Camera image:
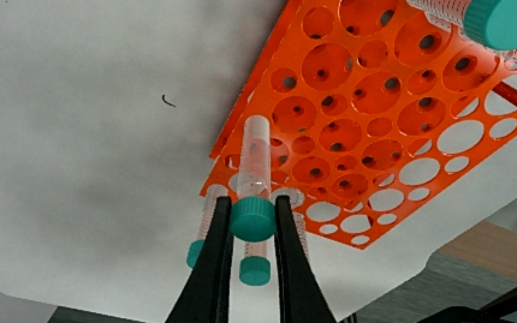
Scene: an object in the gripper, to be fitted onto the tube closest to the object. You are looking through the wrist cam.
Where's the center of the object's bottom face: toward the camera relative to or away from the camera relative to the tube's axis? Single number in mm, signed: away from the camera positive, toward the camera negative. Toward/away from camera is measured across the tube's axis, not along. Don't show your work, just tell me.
5.6
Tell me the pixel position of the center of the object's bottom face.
(253, 210)
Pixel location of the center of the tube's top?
(253, 194)
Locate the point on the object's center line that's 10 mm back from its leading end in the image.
(252, 228)
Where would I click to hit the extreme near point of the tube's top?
(254, 181)
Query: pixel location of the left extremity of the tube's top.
(236, 193)
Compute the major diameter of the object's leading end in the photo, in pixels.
45
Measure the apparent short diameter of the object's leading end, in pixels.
29
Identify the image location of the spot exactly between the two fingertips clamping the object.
(253, 201)
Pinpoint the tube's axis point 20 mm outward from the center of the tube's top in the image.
(251, 229)
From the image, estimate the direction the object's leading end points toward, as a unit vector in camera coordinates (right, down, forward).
[0.03, -0.59, 0.81]
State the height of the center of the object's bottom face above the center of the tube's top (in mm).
5.6
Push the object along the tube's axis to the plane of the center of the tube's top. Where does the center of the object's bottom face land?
(254, 201)
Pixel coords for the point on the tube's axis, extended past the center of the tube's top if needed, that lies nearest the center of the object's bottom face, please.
(253, 203)
